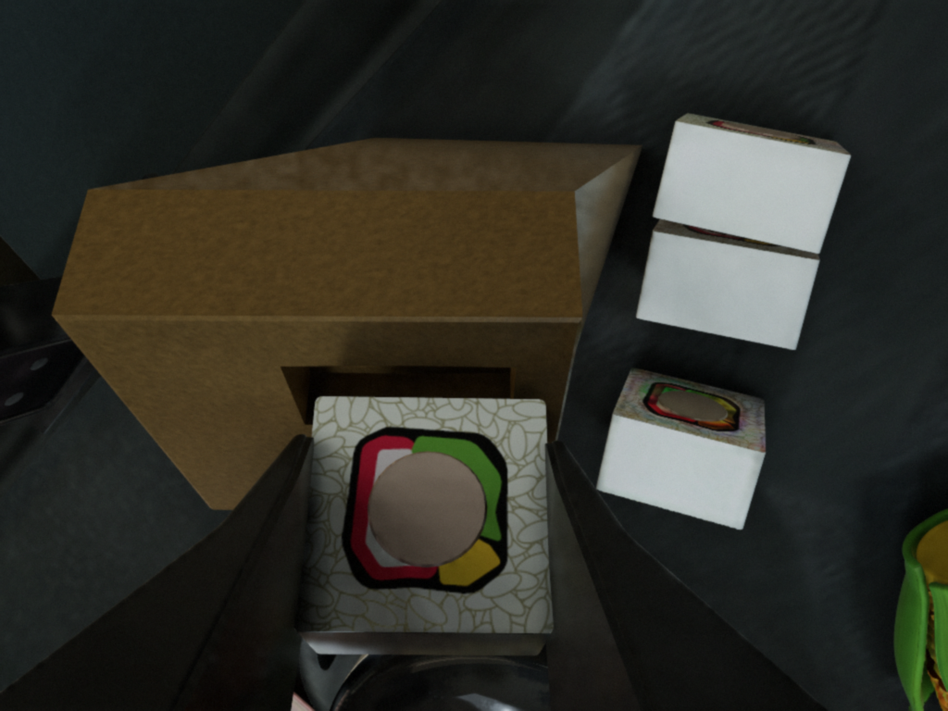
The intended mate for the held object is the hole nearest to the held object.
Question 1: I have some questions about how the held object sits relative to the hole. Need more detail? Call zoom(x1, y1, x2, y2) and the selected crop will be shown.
zoom(60, 161, 610, 711)
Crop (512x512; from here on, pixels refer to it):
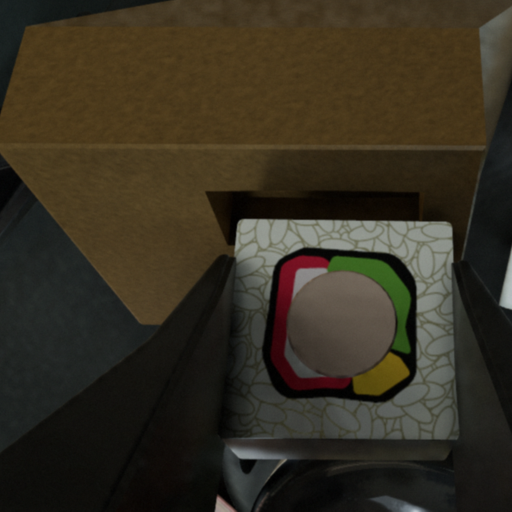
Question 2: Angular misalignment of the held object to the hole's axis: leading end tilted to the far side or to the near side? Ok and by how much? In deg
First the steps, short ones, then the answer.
If it were straight, the held object would be seen about 65° from end-on
It's seen about 67° from end-on
Its rear end leans 67 - 65 = 2° to the far side, so its leading end points to the near side
Answer: Near side, 2°
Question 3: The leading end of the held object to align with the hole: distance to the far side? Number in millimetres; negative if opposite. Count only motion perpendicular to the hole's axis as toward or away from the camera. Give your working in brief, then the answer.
Leading end at (346, 243), hole at (319, 220)
Gap along the axis ≈ 5.4 mm
Pushed straight in, it lands at (347, 217)
Its miss has a component of 4.3 px to the near side
Scale that way ≈ 2.37 px/mm
Offset = 4.3 / 2.37 = 1.8 mm
Answer: 1.8
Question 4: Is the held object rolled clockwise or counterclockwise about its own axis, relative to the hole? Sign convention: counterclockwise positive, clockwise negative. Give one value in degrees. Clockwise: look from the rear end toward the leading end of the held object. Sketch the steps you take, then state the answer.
Across its leading end, its midline runs from (245, 242) to (446, 245)
Matched to the hole, that would run from (246, 243) to (446, 244)
So it's rolled about 1° clockwise
Answer: -1
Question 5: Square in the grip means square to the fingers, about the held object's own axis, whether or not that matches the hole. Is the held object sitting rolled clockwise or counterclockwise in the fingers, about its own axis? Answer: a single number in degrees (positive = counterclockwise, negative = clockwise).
1
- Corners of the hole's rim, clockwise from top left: (204, 190), (424, 191), (419, 247), (227, 246)
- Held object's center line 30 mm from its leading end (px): (341, 410)
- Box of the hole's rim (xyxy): [204, 190, 424, 247]
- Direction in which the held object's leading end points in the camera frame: [0.00, -0.89, 0.46]
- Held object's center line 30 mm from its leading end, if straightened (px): (340, 409)
